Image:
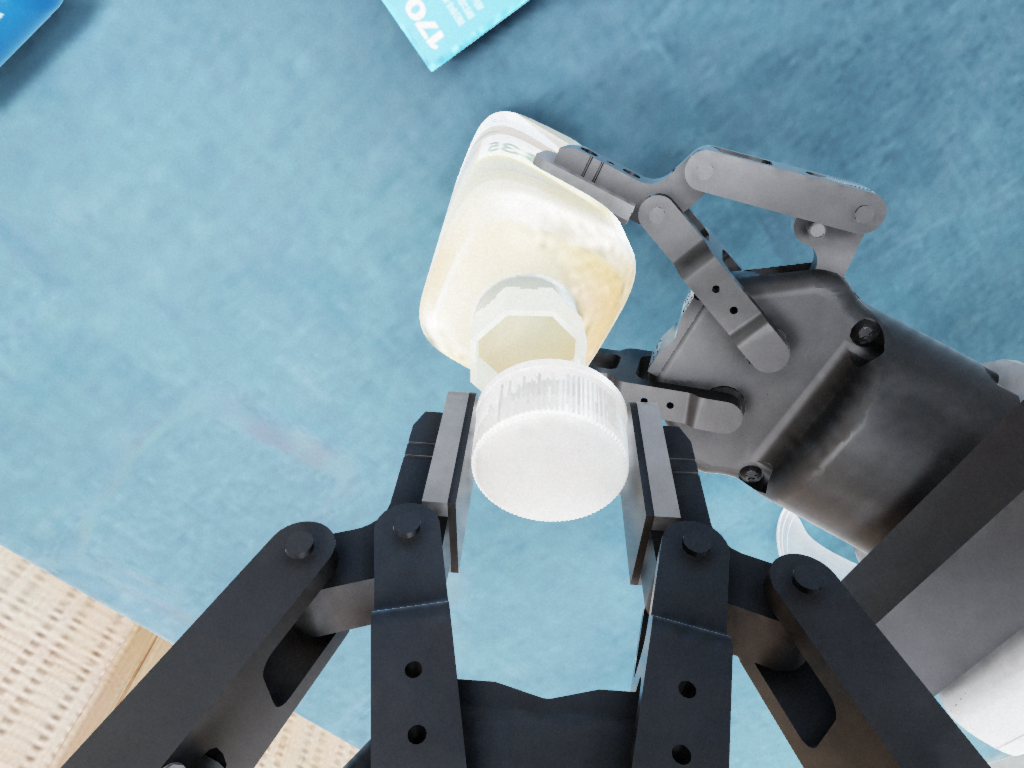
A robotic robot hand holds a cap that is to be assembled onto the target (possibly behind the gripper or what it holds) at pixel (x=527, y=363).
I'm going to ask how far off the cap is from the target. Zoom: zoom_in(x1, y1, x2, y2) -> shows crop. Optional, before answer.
zoom_in(430, 260, 690, 520)
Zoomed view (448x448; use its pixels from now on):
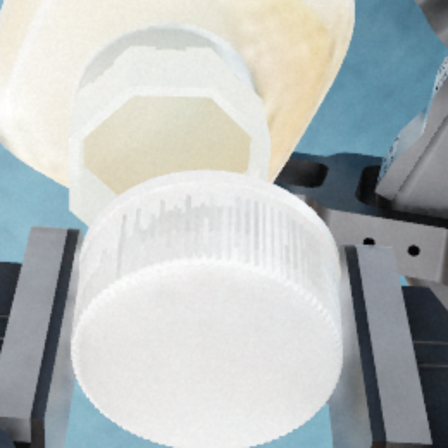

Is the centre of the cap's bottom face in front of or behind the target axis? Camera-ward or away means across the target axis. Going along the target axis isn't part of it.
behind

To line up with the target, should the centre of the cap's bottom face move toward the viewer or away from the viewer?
toward

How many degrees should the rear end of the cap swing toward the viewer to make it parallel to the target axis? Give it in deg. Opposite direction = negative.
7

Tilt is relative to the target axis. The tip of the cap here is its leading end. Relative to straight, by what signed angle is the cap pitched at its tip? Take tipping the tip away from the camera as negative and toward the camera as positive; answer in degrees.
+7°
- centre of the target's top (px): (167, 177)

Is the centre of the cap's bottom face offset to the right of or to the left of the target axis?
right

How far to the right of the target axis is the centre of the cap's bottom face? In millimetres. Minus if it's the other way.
5
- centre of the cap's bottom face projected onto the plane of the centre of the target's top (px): (204, 229)
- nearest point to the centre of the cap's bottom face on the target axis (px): (168, 221)

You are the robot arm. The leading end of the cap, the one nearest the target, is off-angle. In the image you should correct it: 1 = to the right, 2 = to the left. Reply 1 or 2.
2

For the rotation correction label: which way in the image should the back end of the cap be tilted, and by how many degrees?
Right, 4°
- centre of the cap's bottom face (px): (208, 274)
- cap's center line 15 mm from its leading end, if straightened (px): (213, 339)
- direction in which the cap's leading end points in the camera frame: [0.07, -0.62, 0.78]
